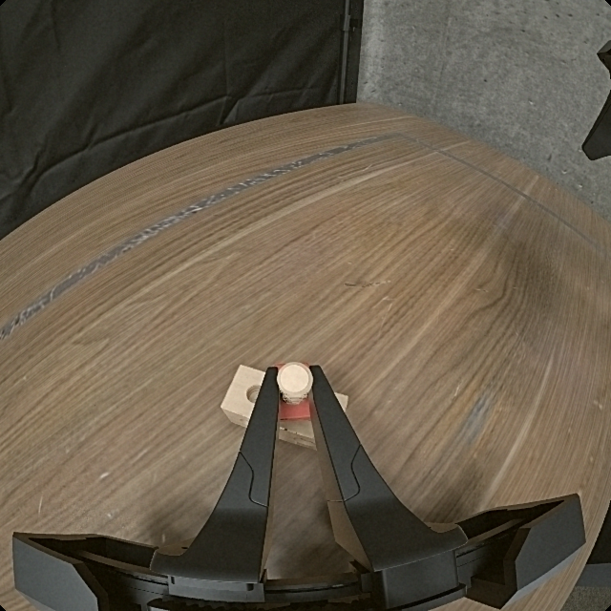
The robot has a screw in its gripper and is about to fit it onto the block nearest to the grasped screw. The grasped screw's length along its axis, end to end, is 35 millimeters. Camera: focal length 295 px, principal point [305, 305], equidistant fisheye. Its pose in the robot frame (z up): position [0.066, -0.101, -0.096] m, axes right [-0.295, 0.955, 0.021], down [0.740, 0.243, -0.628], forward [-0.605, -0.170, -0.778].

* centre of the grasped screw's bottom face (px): [292, 395]
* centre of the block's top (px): [284, 402]
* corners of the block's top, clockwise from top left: [239, 363], [349, 395], [336, 445], [219, 406]
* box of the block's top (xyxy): [219, 363, 349, 445]
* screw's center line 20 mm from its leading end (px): [293, 386]
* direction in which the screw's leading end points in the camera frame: [-0.07, 0.46, 0.88]
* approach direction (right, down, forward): [-0.02, 0.63, 0.78]
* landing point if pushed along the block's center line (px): [292, 404]
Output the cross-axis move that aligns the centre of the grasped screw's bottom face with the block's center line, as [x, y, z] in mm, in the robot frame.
[0.3, -4.3, 0.0]
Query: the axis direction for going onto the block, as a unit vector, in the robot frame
[0.00, 0.00, -1.00]
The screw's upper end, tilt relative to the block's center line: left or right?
right
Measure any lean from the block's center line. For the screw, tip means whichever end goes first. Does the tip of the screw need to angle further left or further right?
Further right
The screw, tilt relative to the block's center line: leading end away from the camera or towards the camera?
away
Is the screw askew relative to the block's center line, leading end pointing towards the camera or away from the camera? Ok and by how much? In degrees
12° away
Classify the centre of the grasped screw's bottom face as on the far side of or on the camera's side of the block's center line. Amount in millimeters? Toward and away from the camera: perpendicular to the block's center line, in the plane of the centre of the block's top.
1.4 mm to the camera's side
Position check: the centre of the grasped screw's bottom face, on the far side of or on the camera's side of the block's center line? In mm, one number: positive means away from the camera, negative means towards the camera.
-1.4
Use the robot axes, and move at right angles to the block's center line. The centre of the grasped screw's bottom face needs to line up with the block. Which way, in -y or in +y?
-y
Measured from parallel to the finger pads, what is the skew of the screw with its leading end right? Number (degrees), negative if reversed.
0
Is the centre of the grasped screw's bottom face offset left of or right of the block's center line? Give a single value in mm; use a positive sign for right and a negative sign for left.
4.0
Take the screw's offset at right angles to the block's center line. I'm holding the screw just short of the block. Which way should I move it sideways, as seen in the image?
Left.
